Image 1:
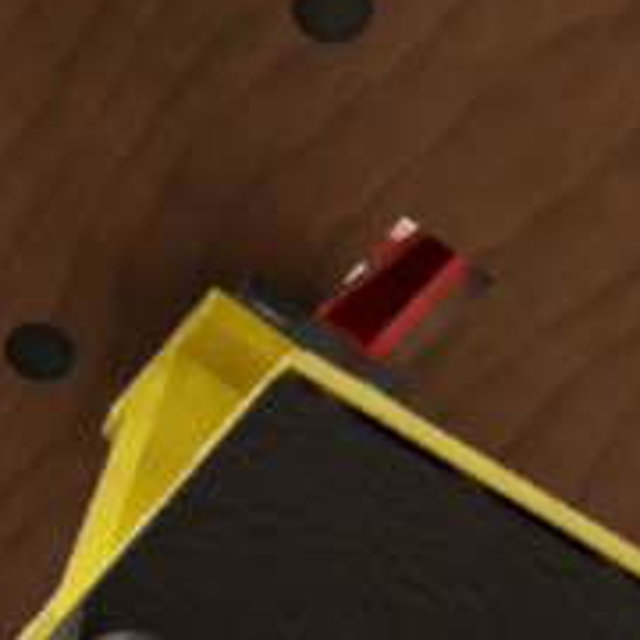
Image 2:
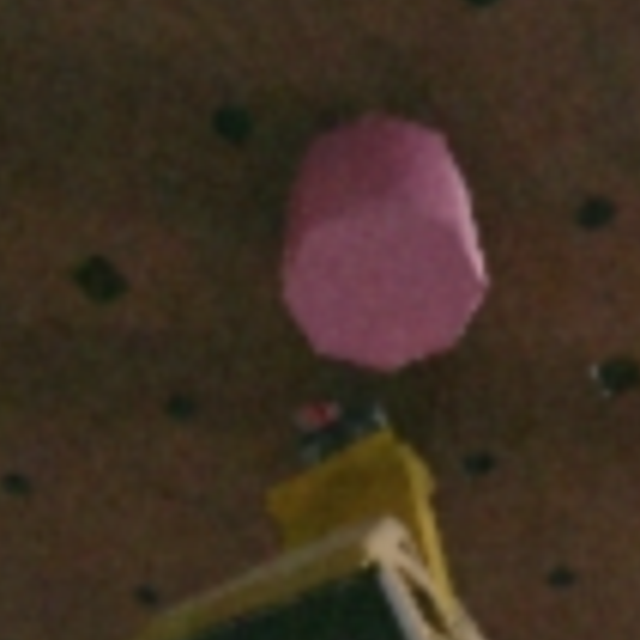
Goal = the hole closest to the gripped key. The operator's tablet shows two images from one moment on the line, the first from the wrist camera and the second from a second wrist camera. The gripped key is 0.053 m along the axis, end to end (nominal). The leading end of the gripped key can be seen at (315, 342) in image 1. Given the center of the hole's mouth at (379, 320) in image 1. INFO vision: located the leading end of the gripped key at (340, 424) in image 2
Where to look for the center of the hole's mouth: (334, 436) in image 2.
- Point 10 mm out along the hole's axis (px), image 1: (376, 395)
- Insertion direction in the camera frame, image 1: [0.08, -0.66, 0.75]
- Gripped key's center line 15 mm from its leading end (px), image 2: (349, 484)
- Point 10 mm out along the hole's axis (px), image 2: (332, 476)
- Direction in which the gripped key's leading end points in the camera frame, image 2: [-0.14, -0.58, 0.80]
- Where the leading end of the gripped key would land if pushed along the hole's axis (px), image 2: (341, 416)
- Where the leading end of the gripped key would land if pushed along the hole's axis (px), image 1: (316, 326)

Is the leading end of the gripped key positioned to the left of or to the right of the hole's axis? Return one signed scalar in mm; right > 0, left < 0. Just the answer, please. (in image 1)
-5

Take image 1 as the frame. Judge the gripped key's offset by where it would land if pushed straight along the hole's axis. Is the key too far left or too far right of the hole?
left

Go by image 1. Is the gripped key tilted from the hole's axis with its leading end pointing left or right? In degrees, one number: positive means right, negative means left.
+5

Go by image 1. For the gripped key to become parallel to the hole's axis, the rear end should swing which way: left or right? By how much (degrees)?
5° right

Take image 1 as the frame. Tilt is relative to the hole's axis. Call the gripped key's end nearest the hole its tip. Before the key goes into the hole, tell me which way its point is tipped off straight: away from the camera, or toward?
Away

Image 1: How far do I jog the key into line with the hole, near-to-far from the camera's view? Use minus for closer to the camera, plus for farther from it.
-1 mm

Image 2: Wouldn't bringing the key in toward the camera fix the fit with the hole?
No

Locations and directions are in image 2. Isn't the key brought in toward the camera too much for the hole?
Yes

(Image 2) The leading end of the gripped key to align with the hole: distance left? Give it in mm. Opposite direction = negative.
+1

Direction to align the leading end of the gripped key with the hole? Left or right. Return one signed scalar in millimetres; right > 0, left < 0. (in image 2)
-1
